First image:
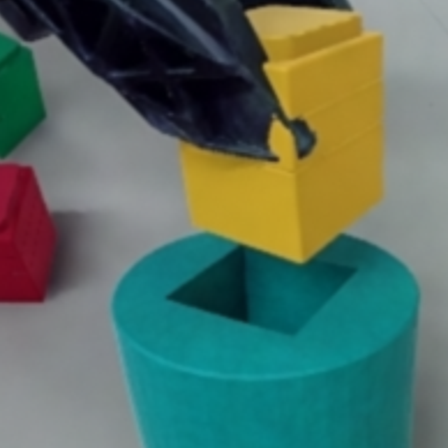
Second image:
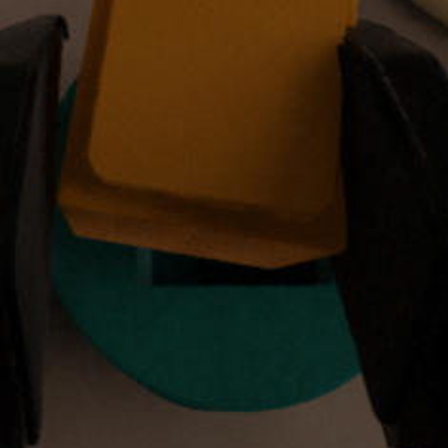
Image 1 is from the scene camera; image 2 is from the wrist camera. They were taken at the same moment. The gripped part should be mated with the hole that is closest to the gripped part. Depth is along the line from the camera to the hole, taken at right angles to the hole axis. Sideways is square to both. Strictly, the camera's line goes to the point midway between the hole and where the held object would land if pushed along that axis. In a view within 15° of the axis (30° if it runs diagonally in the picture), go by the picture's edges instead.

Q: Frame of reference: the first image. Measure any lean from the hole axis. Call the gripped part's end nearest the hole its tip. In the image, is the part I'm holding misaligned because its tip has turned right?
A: Yes
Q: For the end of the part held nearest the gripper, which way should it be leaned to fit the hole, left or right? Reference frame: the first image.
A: right
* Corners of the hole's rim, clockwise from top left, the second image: (135, 99), (314, 92), (333, 285), (136, 285)
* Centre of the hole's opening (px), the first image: (264, 283)
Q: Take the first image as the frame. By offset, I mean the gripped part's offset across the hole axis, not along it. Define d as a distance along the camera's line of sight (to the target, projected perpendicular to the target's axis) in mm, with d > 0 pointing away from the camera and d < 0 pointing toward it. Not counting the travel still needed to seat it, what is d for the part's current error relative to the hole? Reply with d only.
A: 3.9
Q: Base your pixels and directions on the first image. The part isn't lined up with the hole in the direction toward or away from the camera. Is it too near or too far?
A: Too far
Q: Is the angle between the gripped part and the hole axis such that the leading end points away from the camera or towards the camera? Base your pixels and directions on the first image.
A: Away
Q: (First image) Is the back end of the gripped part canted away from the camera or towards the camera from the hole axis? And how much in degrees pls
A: Towards, 6.9°
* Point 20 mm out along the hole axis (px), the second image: (226, 165)
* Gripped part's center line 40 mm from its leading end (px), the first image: (276, 32)
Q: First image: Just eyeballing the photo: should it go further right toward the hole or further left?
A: It should go further left.
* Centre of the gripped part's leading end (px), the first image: (288, 210)
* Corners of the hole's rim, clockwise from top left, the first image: (163, 298), (243, 242), (359, 269), (293, 336)
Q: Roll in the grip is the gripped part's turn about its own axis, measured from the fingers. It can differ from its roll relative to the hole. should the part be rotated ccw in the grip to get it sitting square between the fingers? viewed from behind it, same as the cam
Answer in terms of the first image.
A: yes
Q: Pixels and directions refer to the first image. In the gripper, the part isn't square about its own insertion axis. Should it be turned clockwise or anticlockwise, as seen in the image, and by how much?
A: anticlockwise, 9.2°
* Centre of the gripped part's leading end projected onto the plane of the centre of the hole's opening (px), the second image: (191, 169)
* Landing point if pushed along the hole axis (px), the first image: (289, 274)
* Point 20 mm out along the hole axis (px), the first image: (261, 200)
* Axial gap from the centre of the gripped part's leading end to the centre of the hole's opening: 15.9 mm
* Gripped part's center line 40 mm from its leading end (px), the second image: (217, 83)
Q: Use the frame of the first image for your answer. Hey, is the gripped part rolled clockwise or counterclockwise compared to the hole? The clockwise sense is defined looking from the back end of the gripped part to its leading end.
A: Clockwise
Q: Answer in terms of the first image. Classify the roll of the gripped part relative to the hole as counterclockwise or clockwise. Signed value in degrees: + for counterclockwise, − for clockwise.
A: -9.2
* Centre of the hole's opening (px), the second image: (228, 186)
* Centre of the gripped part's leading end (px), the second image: (186, 151)
